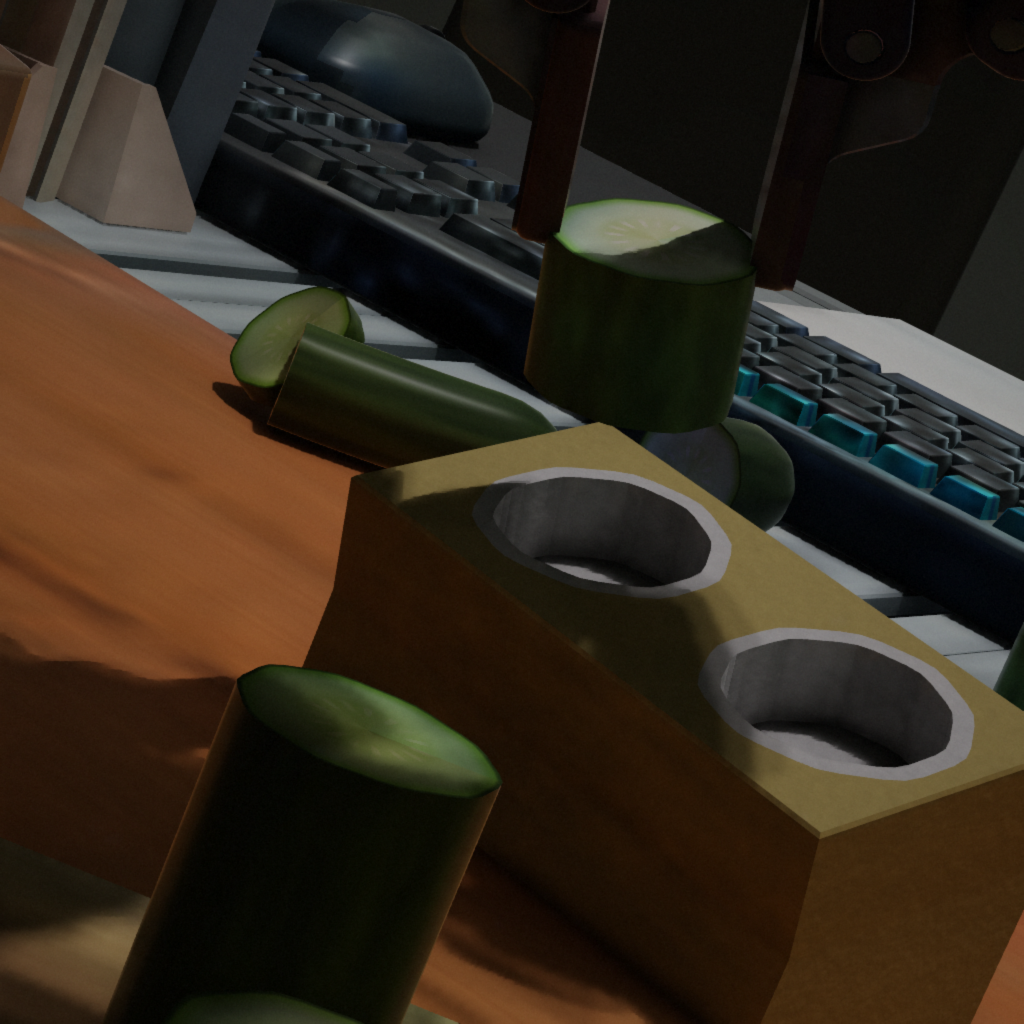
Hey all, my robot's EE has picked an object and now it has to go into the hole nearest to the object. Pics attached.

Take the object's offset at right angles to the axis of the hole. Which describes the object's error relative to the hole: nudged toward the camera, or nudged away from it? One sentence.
It's nudged away from the camera.
